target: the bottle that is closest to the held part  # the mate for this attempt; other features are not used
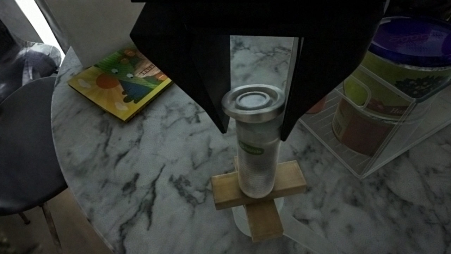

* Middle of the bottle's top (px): (259, 114)
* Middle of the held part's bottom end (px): (253, 108)
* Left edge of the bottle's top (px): (235, 113)
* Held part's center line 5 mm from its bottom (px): (253, 100)
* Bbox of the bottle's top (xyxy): [235, 96, 284, 133]
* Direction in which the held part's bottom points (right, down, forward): [0.06, 0.80, 0.60]
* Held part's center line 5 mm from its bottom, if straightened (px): (253, 101)
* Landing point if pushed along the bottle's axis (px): (253, 114)
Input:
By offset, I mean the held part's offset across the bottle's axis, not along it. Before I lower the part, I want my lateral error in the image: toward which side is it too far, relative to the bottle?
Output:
The left.
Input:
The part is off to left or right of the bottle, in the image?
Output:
Left
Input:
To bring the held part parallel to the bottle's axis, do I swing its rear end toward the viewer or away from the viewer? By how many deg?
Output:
Toward, 13 deg
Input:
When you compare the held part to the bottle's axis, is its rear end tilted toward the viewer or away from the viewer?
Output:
Away
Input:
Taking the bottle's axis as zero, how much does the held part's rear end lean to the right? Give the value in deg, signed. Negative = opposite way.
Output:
-1
